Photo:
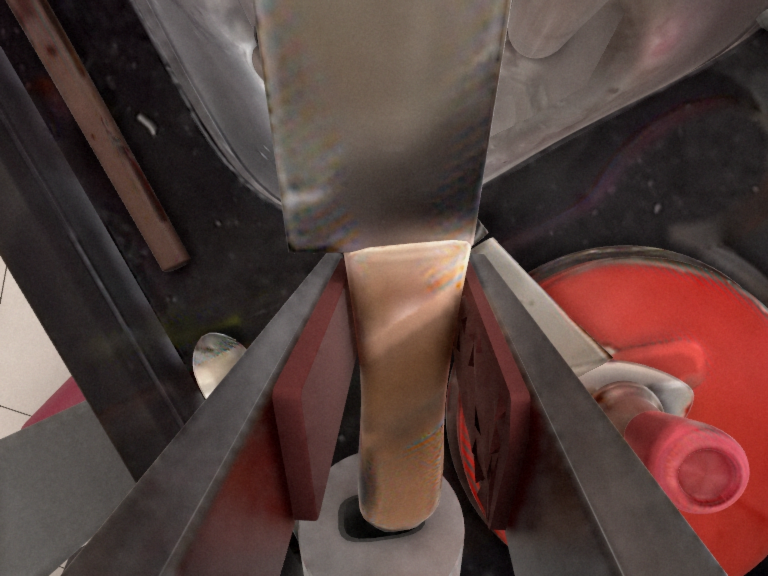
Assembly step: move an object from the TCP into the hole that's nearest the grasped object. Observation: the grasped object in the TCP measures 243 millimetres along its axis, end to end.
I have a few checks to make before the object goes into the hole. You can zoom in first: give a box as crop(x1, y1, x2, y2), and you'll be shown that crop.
crop(140, 186, 530, 576)
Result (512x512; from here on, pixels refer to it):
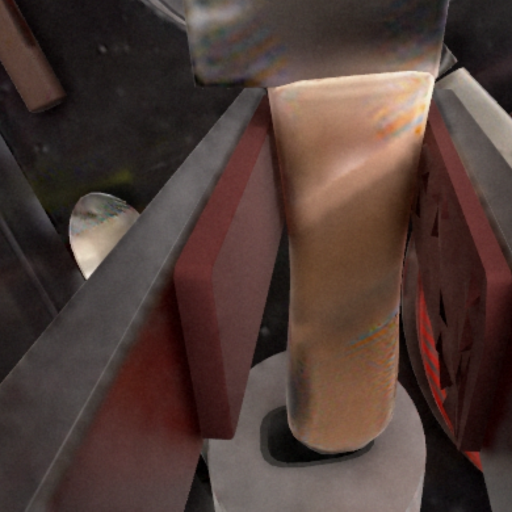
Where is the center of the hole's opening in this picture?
[316, 430]
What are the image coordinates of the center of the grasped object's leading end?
[338, 427]
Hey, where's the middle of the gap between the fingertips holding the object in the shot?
[346, 152]
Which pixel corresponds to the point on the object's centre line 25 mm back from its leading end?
[339, 384]
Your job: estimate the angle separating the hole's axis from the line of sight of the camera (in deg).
35
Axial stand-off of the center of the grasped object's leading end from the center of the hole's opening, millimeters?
5.6 mm
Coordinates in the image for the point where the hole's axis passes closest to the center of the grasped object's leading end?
[316, 417]
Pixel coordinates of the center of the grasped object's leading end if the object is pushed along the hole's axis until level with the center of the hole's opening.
[338, 440]
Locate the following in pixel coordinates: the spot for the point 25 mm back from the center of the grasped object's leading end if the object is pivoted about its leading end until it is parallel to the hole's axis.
[339, 361]
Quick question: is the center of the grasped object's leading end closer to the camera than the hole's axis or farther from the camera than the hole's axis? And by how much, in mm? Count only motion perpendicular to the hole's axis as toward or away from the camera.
2.9 mm closer
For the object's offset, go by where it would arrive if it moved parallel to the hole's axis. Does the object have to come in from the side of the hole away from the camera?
No
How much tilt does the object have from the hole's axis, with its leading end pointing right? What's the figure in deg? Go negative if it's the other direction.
0
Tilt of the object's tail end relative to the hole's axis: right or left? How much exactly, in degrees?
0 degrees
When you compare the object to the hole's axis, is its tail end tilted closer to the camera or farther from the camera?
Closer
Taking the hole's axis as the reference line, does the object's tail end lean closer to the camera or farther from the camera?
Closer
